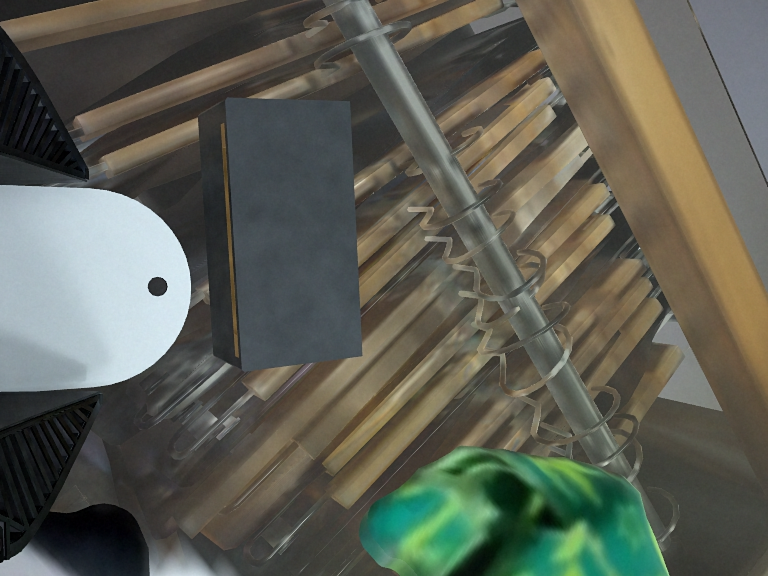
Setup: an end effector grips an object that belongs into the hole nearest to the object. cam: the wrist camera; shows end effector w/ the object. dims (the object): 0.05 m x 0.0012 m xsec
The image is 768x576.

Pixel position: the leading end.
(190, 286)
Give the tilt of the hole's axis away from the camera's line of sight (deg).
74°
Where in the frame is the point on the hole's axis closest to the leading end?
(185, 244)
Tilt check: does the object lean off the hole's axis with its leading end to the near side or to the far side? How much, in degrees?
far side, 1°
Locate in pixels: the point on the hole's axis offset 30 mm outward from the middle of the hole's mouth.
(116, 247)
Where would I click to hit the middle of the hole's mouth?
(229, 241)
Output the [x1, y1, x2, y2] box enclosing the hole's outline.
[222, 147, 237, 334]
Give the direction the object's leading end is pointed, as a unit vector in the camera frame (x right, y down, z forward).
[0.88, -0.02, 0.47]
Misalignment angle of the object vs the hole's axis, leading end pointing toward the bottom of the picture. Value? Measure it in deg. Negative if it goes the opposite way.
+3
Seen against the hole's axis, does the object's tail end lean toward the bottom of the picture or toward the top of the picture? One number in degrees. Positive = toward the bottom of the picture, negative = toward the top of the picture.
-3
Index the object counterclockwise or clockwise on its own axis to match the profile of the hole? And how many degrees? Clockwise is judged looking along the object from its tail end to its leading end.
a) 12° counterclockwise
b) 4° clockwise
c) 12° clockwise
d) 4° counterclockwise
b
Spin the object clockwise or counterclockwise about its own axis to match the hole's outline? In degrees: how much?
clockwise, 4°
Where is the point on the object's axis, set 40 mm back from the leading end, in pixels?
(26, 288)
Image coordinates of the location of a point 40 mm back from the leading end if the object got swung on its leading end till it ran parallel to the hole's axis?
(26, 298)
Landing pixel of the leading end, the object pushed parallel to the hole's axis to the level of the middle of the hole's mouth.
(235, 282)
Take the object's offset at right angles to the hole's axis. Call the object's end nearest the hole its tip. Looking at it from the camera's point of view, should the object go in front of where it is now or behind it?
behind
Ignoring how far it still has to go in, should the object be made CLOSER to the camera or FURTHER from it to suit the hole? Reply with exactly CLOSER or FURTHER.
FURTHER
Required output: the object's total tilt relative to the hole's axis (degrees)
4°
